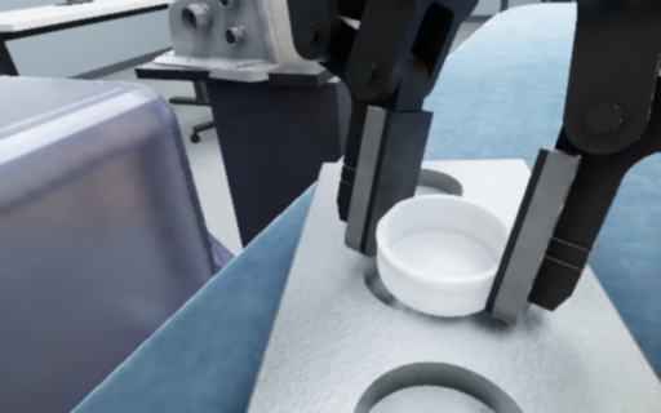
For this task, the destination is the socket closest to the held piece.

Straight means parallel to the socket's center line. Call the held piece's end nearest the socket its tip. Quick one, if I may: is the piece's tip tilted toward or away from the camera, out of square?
Away
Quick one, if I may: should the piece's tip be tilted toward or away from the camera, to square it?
Toward
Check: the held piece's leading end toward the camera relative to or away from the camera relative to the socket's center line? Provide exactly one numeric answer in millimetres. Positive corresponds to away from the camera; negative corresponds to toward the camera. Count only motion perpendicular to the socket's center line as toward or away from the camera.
-3.8
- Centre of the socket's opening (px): (424, 270)
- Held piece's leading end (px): (439, 272)
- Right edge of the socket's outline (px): (489, 276)
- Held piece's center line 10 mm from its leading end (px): (443, 242)
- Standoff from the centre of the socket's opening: 3.3 mm
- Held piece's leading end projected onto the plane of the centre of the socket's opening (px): (439, 281)
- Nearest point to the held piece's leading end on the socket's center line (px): (424, 261)
